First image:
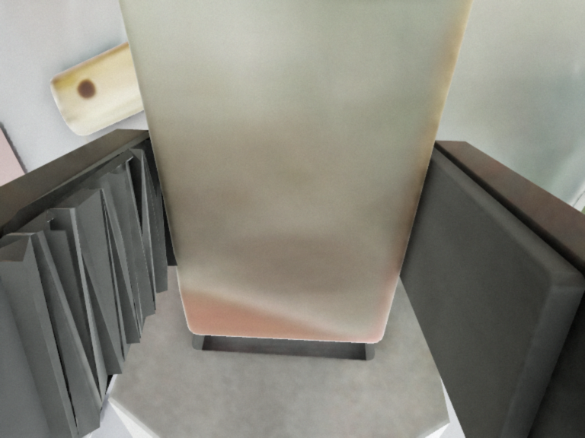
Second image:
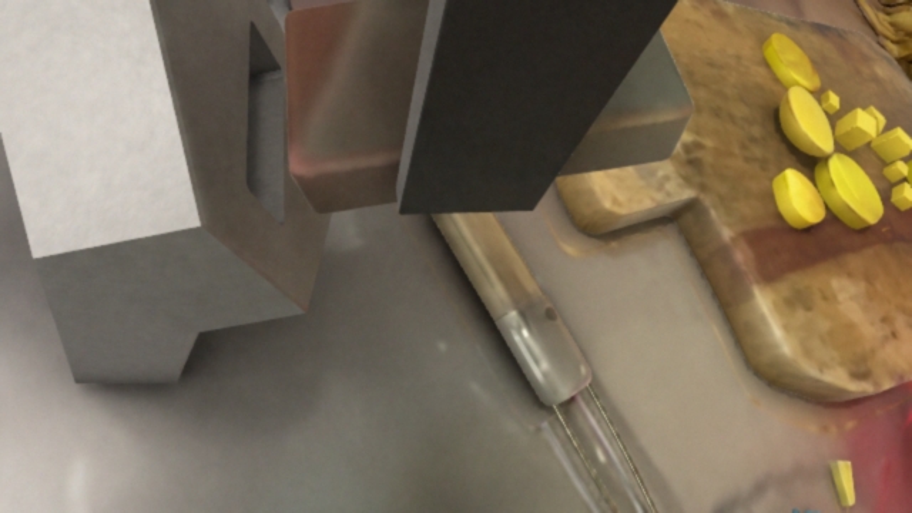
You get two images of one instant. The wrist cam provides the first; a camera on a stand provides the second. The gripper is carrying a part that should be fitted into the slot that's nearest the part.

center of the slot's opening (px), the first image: (284, 323)
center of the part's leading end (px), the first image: (285, 312)
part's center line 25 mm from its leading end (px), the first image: (286, 240)
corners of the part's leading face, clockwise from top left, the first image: (203, 282), (372, 291), (379, 347), (187, 336)
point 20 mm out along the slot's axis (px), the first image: (284, 277)
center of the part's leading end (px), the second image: (295, 111)
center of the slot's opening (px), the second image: (267, 121)
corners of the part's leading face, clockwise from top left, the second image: (281, 8), (305, 63), (310, 216), (283, 174)
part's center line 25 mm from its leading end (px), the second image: (403, 94)
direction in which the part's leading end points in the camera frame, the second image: [-0.99, 0.15, 0.00]
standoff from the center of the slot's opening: 8 mm
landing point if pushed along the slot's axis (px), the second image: (264, 117)
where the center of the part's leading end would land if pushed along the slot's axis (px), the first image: (285, 328)

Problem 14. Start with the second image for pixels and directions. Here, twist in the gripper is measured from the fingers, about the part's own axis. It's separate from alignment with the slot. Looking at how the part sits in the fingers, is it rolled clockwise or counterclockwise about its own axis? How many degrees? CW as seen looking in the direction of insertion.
2° clockwise

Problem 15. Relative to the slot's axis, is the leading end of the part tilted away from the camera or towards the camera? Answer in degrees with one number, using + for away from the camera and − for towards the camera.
-3

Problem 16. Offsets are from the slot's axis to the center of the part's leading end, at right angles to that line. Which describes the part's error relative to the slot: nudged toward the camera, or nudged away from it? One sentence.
It's nudged toward the camera.

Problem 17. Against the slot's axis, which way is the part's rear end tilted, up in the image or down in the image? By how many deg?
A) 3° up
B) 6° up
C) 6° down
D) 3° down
D

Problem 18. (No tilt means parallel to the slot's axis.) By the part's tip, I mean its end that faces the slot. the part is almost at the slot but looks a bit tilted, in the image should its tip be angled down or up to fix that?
its tip should be angled down.

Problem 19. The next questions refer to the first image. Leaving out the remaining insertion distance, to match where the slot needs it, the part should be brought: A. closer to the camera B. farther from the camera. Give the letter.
B
